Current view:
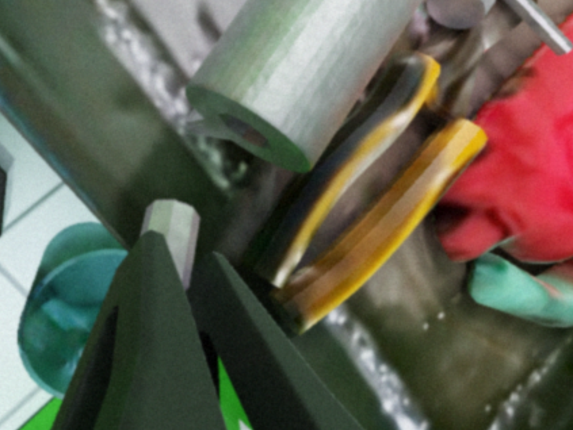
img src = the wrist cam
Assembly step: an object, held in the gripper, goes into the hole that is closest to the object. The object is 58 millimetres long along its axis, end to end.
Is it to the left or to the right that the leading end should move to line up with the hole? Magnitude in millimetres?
right, 3.3 mm

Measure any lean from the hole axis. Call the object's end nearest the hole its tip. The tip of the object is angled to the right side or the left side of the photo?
It is angled to the left side.

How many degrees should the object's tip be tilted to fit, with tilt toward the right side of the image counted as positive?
21.8°

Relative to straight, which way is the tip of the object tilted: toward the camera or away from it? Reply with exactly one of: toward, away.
away

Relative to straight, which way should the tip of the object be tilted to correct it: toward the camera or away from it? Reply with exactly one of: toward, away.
toward
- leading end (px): (173, 210)
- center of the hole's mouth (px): (244, 131)
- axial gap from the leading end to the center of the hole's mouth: 24.5 mm
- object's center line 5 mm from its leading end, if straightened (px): (161, 228)
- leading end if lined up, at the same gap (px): (185, 218)
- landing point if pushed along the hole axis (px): (233, 123)
